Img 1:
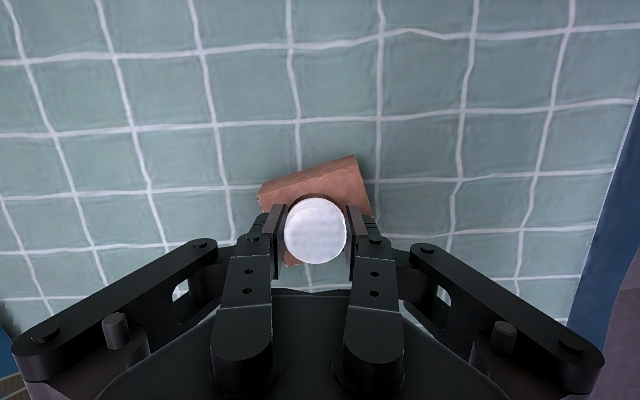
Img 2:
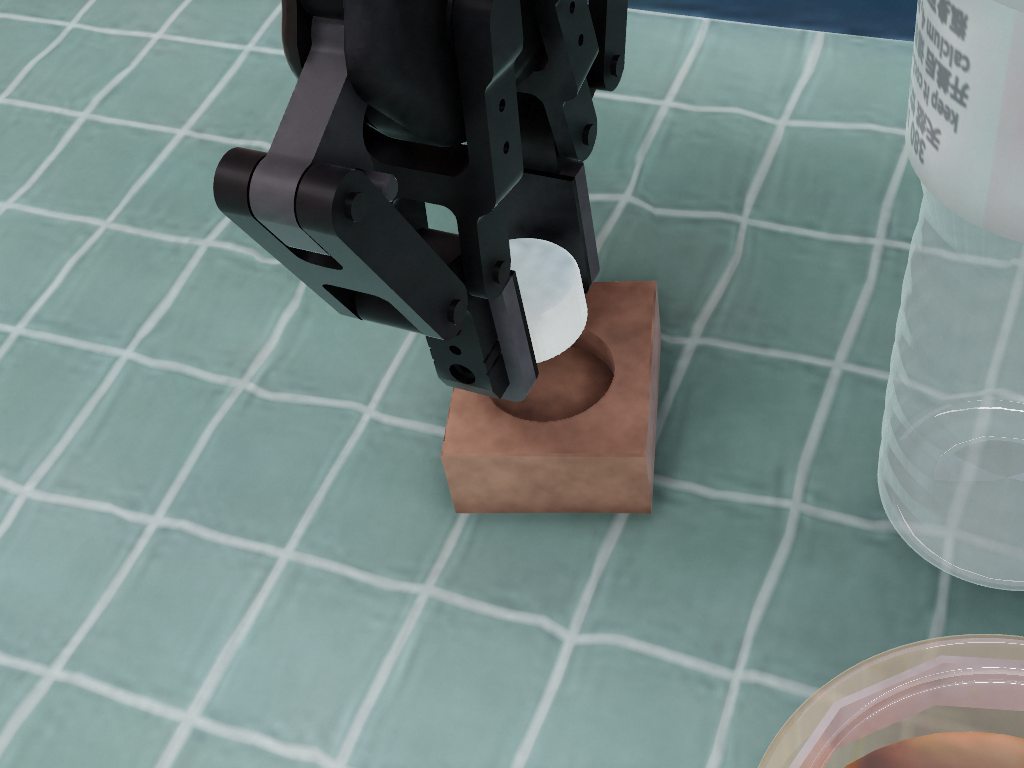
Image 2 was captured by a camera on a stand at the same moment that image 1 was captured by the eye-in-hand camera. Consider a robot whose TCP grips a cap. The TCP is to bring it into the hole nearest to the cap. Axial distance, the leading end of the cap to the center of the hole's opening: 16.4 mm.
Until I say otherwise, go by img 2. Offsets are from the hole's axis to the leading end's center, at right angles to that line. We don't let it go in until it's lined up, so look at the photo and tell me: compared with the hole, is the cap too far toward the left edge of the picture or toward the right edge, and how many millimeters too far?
Toward the left edge, 4 mm
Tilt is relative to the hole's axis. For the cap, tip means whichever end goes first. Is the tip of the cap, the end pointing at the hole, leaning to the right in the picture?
Yes
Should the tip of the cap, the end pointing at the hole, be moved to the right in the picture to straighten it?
No
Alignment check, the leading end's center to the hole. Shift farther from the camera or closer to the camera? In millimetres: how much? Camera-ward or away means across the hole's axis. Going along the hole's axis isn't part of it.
Closer, 3 mm
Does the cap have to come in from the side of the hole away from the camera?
Yes
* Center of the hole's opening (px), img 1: (315, 219)
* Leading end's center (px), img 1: (315, 225)
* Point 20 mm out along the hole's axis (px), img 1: (314, 236)
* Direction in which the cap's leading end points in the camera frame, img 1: [0.00, -0.34, 0.94]
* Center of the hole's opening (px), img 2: (548, 371)
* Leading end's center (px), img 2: (524, 320)
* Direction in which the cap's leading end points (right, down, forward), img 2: [0.16, 0.67, 0.72]
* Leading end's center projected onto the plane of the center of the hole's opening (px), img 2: (532, 366)
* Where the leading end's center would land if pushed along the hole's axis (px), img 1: (315, 212)
